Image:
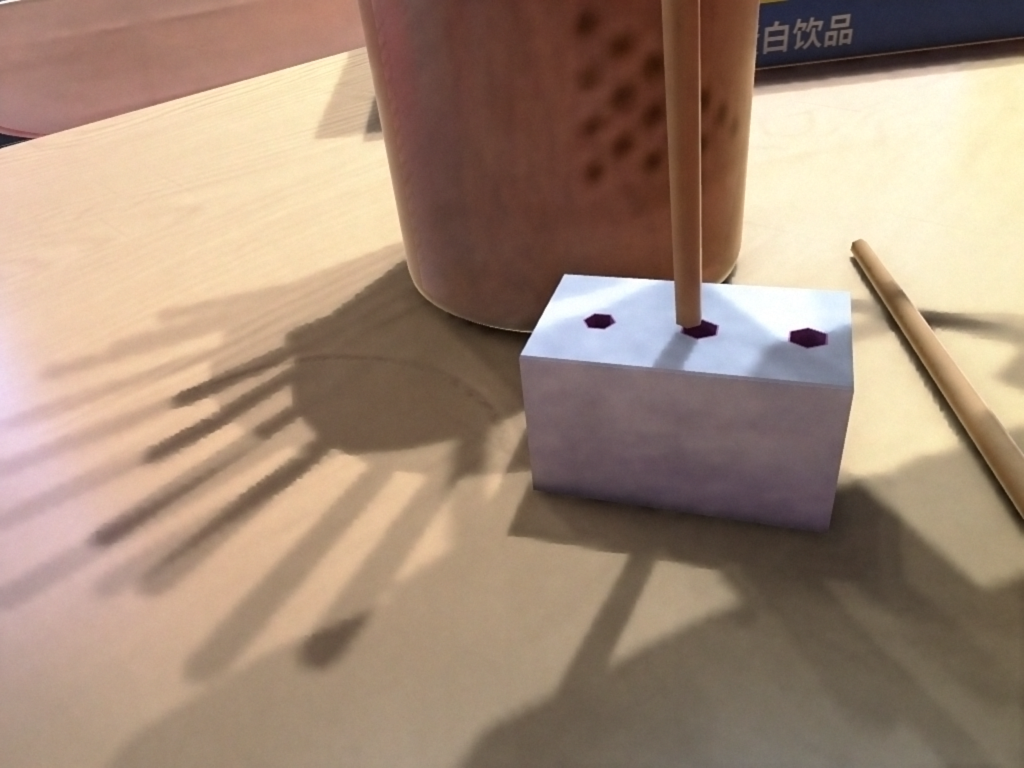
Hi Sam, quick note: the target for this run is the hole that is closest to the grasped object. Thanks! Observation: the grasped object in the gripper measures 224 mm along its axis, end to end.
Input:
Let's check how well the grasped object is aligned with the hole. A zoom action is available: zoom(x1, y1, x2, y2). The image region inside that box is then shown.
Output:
zoom(610, 170, 790, 350)
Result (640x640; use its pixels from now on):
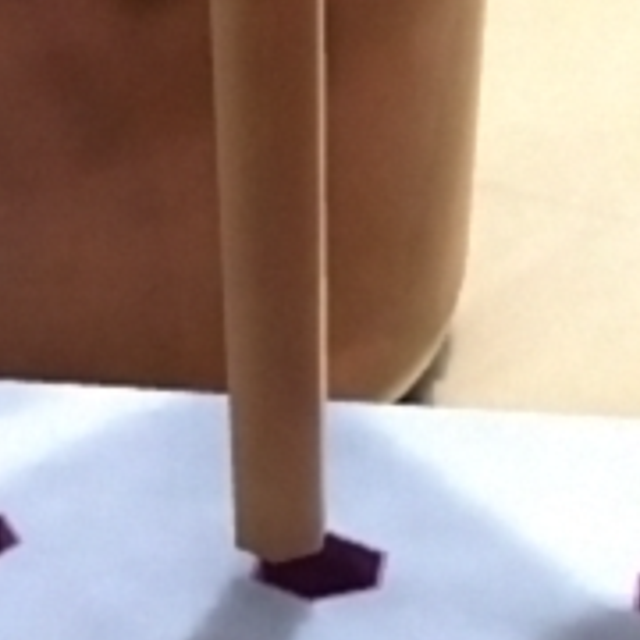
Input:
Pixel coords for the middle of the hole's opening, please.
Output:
(319, 565)
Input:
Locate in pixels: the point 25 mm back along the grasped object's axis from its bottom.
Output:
(269, 69)
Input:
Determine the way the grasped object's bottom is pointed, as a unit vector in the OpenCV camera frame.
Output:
[0.16, 0.78, 0.61]
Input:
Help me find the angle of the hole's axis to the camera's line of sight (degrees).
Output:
59 degrees
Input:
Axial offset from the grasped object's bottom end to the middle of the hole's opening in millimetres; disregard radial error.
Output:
2.2 mm
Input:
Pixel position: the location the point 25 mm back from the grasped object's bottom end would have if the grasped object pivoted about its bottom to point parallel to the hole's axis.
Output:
(298, 53)
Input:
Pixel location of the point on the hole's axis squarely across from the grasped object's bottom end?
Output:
(320, 527)
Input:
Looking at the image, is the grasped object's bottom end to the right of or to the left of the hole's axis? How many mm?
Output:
left, 1.9 mm
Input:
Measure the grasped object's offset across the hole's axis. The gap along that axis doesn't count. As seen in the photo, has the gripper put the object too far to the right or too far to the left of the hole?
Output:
It has put it too far to the left.
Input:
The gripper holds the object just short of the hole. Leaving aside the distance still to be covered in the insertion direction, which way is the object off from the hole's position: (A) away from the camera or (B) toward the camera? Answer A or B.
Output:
B
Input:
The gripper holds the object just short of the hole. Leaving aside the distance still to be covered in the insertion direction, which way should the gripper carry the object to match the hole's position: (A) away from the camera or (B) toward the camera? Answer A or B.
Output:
A
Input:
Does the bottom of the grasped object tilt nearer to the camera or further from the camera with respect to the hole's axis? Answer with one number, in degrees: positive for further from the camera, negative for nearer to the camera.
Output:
+4
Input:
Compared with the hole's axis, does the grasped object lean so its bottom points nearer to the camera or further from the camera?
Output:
further
